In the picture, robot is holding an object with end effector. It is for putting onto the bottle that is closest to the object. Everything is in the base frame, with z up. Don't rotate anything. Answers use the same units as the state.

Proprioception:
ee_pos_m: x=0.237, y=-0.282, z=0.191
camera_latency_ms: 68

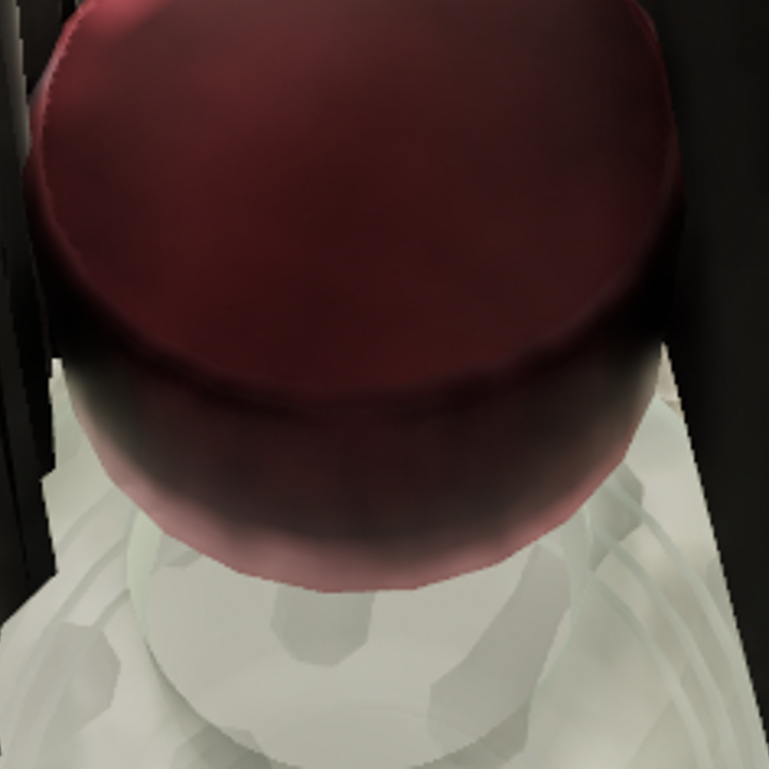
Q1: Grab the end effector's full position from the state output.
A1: x=0.237, y=-0.282, z=0.191
